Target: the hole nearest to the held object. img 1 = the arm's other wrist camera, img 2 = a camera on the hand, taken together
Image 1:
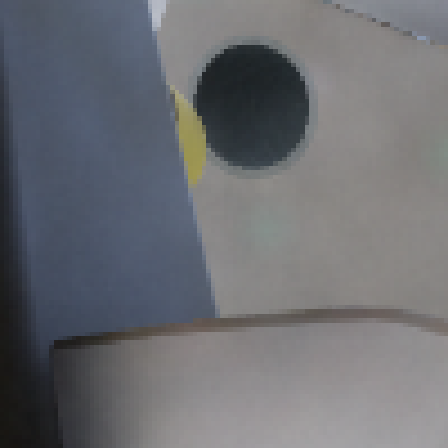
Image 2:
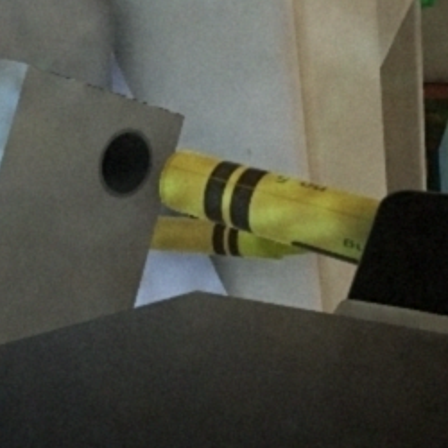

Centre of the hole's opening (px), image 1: [250, 105]
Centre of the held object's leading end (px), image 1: [151, 151]
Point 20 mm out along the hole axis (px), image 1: [143, 80]
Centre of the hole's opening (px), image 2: [126, 163]
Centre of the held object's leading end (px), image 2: [175, 178]
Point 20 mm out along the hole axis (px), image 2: [222, 190]
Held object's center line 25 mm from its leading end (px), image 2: [347, 226]
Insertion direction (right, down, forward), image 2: [-0.66, -0.12, 0.74]
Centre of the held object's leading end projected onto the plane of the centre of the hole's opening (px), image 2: [104, 158]
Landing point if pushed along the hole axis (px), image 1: [232, 162]
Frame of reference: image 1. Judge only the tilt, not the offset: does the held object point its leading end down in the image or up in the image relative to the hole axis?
Down
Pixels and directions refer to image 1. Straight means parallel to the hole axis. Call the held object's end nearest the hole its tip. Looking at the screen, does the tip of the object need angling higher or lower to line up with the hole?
Higher
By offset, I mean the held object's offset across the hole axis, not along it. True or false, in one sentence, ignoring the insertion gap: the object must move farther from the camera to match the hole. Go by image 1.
False, it must not move farther from the camera.
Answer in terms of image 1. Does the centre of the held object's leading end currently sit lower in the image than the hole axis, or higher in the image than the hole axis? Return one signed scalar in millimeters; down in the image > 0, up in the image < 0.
4.3
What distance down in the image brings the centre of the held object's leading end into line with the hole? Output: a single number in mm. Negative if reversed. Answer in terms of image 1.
-4.3
